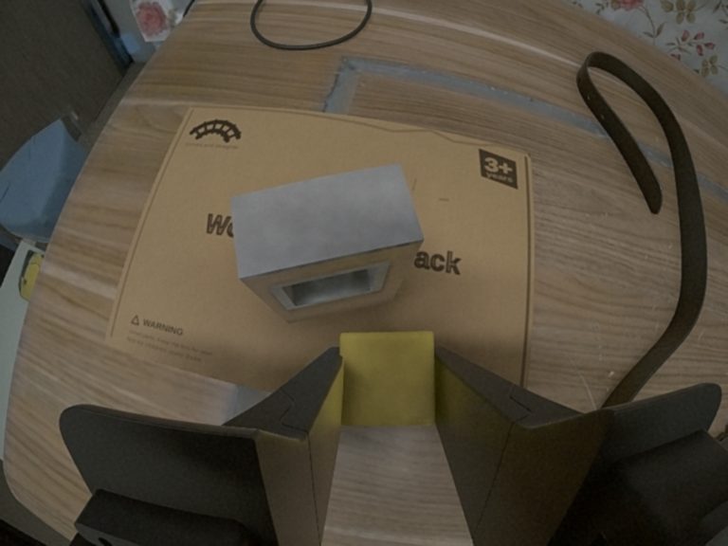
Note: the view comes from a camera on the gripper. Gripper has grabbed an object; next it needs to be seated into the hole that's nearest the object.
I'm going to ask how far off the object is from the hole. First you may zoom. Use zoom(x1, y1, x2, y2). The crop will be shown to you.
zoom(260, 230, 550, 520)
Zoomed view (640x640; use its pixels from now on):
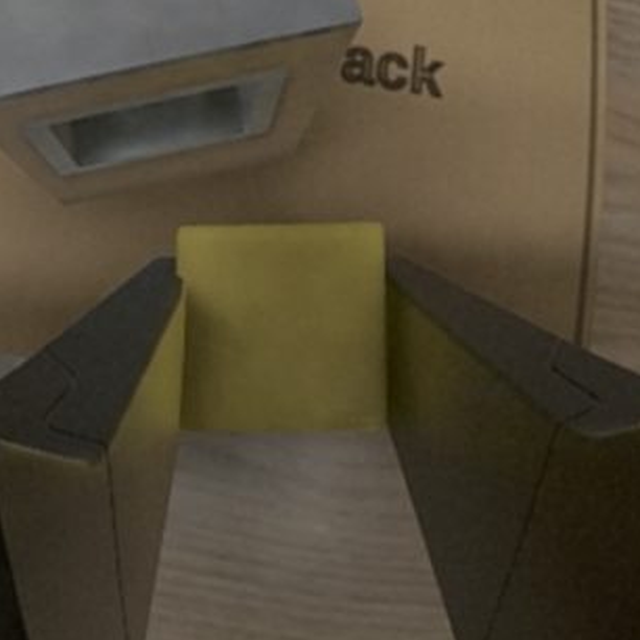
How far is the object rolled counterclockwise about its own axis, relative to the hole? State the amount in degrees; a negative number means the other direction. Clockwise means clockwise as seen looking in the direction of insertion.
8
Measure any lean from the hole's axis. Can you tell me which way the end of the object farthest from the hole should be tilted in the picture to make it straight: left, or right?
Right
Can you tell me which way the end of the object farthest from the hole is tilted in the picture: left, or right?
Left
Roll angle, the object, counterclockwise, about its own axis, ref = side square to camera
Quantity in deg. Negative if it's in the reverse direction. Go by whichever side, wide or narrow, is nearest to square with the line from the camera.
2
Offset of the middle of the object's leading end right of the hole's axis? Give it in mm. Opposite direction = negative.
13
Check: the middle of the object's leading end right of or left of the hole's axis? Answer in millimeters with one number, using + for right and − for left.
13
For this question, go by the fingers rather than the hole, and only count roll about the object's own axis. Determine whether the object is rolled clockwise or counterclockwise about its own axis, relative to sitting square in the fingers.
counterclockwise
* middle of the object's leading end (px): [282, 234]
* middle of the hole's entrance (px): [159, 128]
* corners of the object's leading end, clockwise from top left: [175, 224], [383, 220], [369, 241], [202, 244]
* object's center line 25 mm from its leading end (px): [284, 417]
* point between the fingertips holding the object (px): [262, 294]
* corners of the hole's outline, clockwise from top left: [47, 125], [260, 79], [248, 131], [78, 167]
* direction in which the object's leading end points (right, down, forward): [0.00, -0.96, 0.28]
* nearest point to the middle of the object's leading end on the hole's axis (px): [187, 256]
